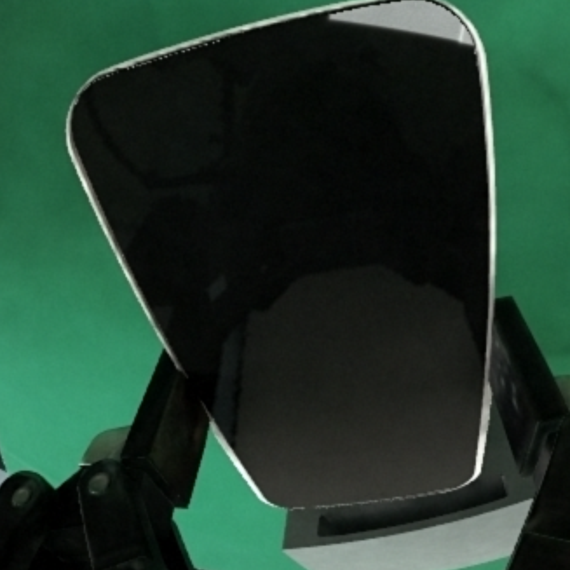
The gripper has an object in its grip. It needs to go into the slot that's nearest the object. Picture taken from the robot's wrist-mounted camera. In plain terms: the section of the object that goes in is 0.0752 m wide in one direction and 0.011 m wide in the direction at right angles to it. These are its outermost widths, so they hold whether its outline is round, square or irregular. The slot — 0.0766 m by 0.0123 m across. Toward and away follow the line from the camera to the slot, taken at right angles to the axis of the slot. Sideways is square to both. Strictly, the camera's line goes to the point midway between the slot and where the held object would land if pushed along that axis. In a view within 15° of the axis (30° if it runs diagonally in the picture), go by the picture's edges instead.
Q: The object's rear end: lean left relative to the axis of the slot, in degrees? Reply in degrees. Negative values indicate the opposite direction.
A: -10

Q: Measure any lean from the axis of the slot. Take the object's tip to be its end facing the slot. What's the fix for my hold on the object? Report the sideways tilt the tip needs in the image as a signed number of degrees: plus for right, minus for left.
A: 10°

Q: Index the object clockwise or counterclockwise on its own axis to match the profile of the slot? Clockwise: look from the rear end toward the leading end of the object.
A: clockwise

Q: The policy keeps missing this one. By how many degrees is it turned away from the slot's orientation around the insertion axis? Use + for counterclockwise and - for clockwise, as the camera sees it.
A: 2°

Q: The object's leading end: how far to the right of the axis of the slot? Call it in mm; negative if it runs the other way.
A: -8

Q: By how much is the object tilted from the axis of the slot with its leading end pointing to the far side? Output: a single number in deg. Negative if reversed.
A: +10

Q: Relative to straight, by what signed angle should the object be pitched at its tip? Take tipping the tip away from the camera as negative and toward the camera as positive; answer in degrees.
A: +10°

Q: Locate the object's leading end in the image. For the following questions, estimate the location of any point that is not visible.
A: (371, 492)

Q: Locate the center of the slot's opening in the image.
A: (409, 509)

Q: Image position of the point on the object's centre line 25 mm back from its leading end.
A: (363, 460)

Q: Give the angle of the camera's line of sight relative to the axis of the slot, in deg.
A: 30

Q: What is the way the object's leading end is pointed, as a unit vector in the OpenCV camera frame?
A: [0.23, 0.86, 0.45]

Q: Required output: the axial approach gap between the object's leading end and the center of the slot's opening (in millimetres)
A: 22

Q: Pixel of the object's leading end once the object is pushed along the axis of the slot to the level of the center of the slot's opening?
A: (390, 516)

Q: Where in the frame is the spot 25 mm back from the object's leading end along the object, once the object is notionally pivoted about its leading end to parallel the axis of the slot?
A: (345, 457)

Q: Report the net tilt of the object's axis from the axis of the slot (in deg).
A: 14
